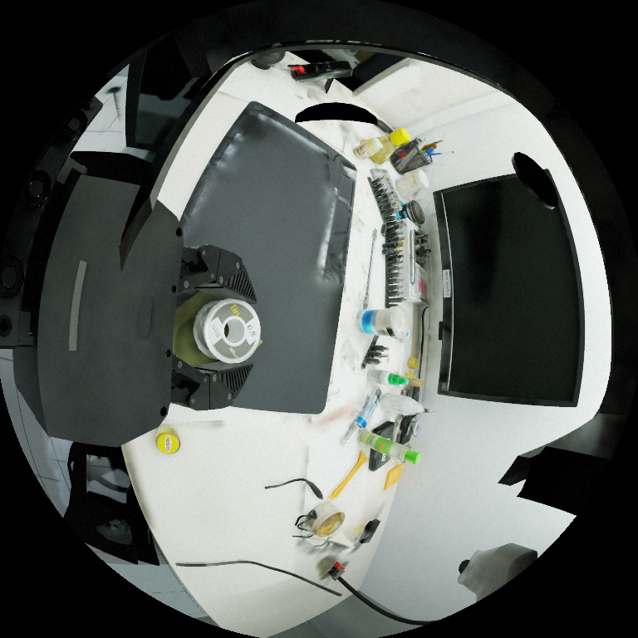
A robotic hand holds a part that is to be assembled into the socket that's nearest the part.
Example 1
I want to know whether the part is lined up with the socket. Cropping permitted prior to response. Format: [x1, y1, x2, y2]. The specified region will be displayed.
[130, 200, 300, 370]
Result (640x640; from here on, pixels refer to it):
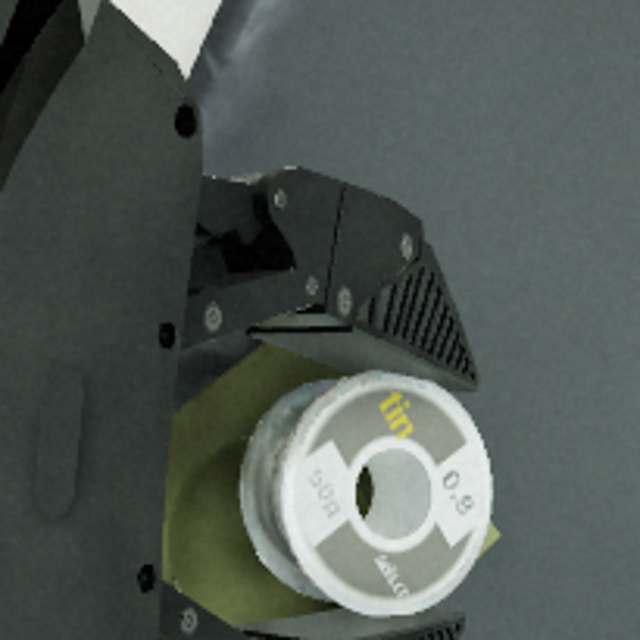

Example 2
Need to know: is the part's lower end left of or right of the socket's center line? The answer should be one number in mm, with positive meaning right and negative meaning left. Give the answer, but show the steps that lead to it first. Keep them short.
Leading end at (338, 490), socket at (273, 546)
Gap along the axis ≈ 7.3 mm
Pushed straight in, it lands at (332, 489)
Its miss has a component of 59.7 px right
Scale that way ≈ 3.59 px/mm
Offset = 59.7 / 3.59 = 16.6 mm
Answer: 16.6

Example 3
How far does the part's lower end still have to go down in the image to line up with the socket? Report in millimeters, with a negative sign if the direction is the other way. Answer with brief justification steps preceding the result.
Leading end at (338, 490), socket at (273, 546)
Gap along the axis ≈ 7.3 mm
Pushed straight in, it lands at (332, 489)
Its miss has a component of 55.7 px up in the image
Scale that way ≈ 3.81 px/mm
Offset = 55.7 / 3.81 = 14.6 mm
Answer: 14.6

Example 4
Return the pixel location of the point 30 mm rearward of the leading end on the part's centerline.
(394, 496)

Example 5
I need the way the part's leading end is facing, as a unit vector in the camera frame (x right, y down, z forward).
[-0.78, -0.01, 0.62]
